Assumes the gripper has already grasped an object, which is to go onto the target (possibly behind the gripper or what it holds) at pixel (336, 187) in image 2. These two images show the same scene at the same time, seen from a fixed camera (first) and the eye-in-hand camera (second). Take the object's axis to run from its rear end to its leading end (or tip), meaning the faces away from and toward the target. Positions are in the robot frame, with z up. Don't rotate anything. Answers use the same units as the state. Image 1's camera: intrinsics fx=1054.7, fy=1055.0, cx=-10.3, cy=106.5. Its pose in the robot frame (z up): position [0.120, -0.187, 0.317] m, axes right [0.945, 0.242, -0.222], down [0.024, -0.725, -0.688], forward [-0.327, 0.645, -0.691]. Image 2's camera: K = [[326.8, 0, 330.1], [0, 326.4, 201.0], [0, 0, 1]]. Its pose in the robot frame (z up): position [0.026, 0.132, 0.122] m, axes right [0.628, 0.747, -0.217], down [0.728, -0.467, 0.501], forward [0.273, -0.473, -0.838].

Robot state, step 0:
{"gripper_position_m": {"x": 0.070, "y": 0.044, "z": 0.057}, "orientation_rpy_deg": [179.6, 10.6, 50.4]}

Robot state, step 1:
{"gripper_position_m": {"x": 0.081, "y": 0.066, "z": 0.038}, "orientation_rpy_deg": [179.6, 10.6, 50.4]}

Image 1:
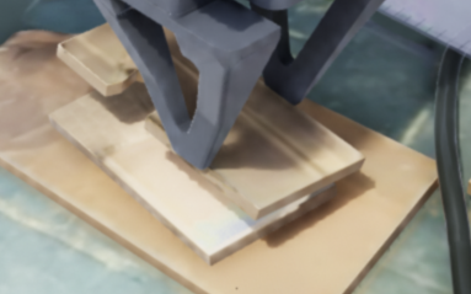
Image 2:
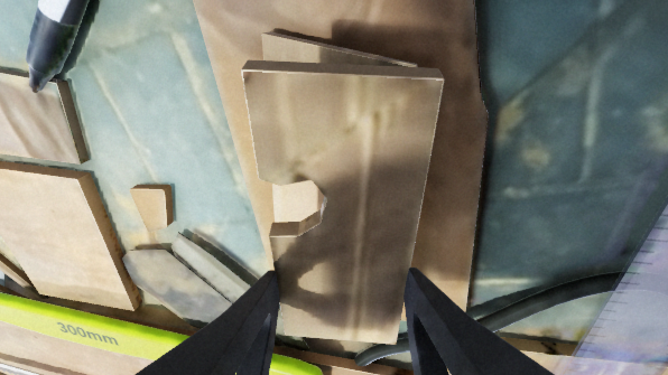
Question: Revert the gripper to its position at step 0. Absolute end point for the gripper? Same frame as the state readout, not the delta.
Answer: {"x": 0.070, "y": 0.044, "z": 0.057}

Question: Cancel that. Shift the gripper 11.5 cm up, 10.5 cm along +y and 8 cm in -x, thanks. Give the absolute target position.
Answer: {"x": 0.001, "y": 0.171, "z": 0.153}

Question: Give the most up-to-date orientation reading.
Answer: [179.6, 10.6, 50.4]
